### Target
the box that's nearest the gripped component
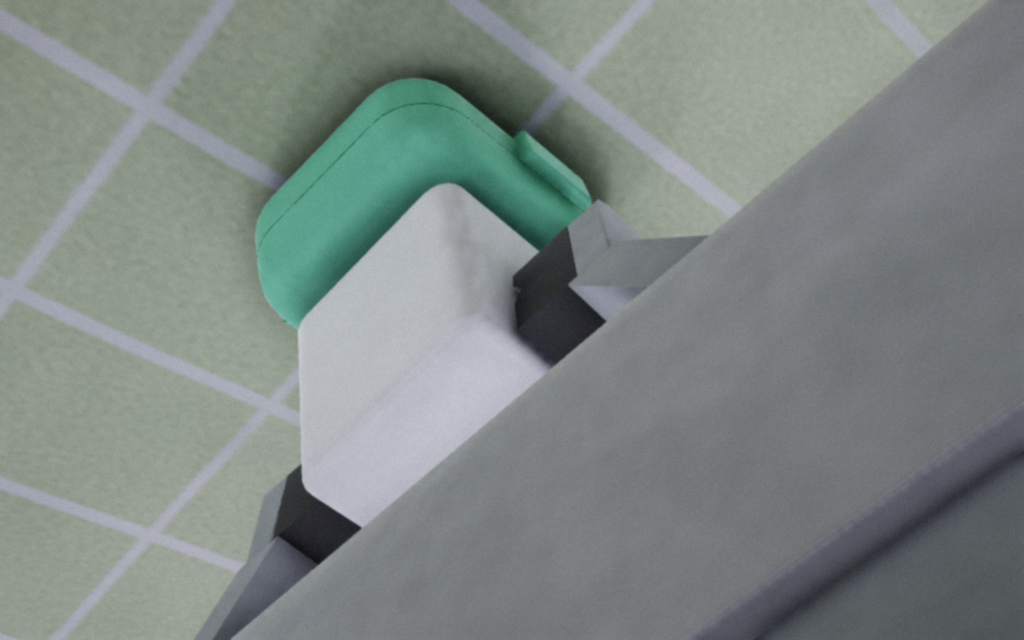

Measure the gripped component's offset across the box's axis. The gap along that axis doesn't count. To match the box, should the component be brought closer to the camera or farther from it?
Farther

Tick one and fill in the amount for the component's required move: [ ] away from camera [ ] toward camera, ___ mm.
Away from camera, 2.7 mm

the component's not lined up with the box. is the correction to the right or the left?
to the right

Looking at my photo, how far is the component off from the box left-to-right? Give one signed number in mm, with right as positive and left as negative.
-2.2 mm

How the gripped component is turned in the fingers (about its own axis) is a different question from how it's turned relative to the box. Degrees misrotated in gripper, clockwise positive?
-2°

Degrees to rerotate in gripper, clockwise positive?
+2°

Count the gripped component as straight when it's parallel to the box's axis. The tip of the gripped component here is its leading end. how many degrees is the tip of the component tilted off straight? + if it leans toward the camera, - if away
-7°

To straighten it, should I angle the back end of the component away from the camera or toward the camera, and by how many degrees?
Away from the camera, 7 degrees

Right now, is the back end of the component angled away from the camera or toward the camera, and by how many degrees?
Toward the camera, 7 degrees

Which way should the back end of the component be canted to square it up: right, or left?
It should be canted right.
